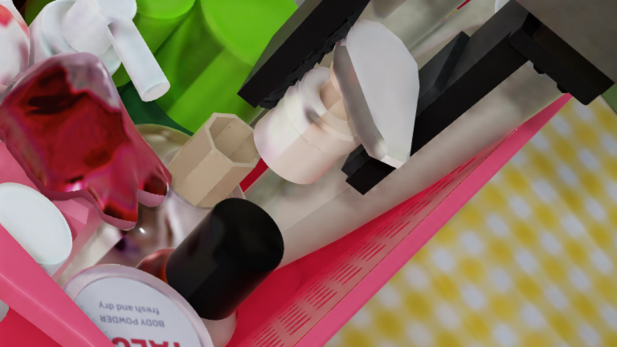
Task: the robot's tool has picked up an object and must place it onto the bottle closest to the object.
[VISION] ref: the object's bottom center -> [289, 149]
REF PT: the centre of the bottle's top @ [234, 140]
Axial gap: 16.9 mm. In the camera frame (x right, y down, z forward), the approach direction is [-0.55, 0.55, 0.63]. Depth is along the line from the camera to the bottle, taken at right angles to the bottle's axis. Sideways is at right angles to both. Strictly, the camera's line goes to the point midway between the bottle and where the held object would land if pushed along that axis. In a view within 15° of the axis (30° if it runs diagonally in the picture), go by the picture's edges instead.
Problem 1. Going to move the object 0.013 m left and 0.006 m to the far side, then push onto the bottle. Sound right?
Yes. It's already straight, so go ahead.
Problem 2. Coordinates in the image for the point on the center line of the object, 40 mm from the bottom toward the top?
[368, 66]
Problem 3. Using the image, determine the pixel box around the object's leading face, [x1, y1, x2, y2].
[253, 115, 323, 184]
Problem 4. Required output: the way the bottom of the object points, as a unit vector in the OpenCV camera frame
[-0.55, 0.56, 0.63]
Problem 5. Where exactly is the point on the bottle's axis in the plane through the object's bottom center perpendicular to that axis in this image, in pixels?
[265, 107]
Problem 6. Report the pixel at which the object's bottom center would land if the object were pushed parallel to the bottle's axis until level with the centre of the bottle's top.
[257, 182]
